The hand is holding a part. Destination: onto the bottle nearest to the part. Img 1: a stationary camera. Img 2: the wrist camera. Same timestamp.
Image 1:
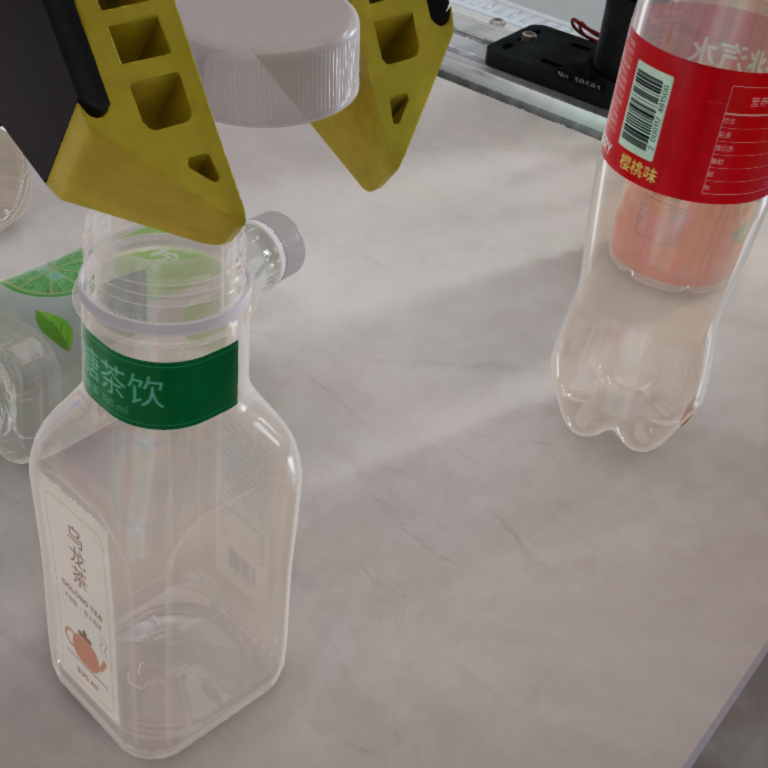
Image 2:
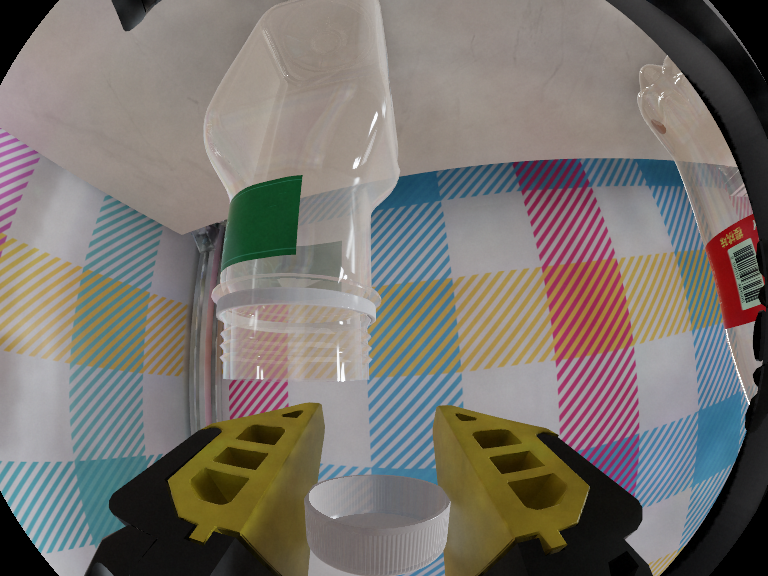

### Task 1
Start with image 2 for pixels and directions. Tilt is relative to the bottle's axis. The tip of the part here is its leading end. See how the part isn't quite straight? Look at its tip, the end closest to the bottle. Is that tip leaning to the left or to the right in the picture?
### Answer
Right

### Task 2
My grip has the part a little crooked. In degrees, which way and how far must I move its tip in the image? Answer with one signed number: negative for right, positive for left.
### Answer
3.9°

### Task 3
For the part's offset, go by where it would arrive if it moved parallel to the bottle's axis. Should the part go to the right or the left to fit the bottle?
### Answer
It should go to the left.

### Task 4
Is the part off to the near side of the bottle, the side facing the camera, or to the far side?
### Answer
far

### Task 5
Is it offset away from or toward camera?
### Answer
Away

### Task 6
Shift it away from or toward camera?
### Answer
Toward
